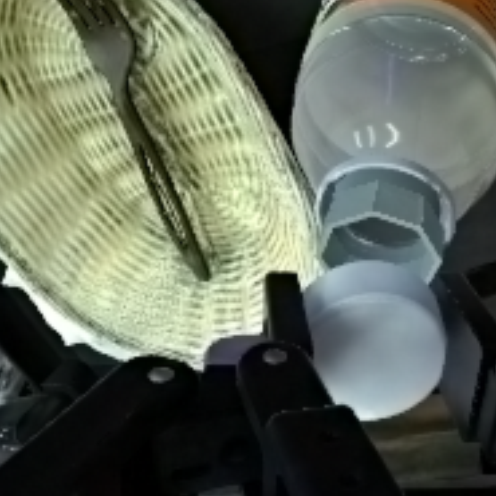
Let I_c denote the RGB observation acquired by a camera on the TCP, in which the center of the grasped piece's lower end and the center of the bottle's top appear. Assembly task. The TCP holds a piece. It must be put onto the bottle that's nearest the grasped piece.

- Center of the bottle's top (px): (378, 260)
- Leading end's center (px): (364, 325)
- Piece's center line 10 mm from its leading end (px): (369, 352)
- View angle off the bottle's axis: 46 deg
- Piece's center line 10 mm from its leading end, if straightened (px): (358, 360)
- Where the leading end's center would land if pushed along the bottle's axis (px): (370, 291)

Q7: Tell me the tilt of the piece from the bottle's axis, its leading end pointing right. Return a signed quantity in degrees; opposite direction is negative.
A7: -11

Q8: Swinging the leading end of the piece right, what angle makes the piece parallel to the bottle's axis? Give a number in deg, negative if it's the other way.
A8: +11

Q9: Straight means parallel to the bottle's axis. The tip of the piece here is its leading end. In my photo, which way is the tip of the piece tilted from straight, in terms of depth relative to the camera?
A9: Away from the camera

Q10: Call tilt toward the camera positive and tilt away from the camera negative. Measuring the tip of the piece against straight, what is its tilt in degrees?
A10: -16°

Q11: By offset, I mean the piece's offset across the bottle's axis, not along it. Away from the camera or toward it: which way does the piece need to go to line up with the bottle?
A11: toward

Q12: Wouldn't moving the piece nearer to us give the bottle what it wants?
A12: Yes
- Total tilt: 20 deg
